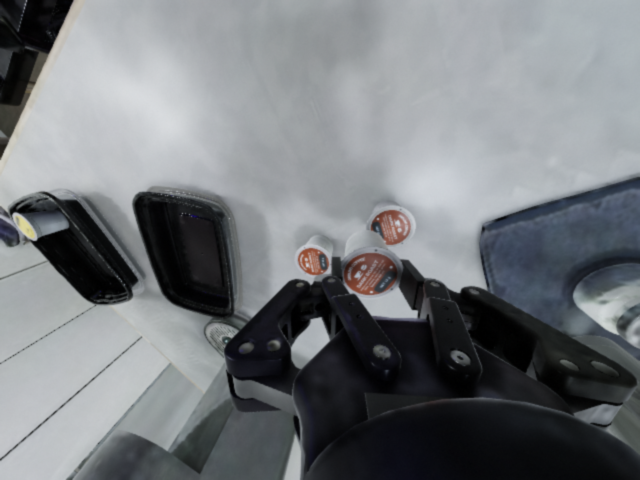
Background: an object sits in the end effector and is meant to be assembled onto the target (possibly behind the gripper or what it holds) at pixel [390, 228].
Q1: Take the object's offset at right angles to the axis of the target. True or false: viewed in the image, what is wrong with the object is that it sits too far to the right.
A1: False
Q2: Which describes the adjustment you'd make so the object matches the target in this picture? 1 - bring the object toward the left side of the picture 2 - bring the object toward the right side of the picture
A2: 2
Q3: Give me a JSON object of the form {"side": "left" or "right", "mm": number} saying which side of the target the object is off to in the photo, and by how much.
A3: {"side": "left", "mm": 26.4}
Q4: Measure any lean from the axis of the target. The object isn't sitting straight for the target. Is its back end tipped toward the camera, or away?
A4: Away
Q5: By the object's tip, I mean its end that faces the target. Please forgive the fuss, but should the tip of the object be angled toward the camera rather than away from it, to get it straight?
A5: No
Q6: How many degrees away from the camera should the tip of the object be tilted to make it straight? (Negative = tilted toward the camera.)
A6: 2°
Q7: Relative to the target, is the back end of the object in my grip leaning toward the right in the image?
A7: Yes
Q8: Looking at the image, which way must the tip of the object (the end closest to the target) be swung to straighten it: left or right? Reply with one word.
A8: right
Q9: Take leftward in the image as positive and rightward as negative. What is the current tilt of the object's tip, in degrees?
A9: 6°
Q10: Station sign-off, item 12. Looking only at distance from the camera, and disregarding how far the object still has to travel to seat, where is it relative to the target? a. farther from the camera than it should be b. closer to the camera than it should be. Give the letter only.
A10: a
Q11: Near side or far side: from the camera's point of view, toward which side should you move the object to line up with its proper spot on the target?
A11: Near side
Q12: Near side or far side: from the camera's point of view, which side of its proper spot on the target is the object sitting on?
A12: Far side
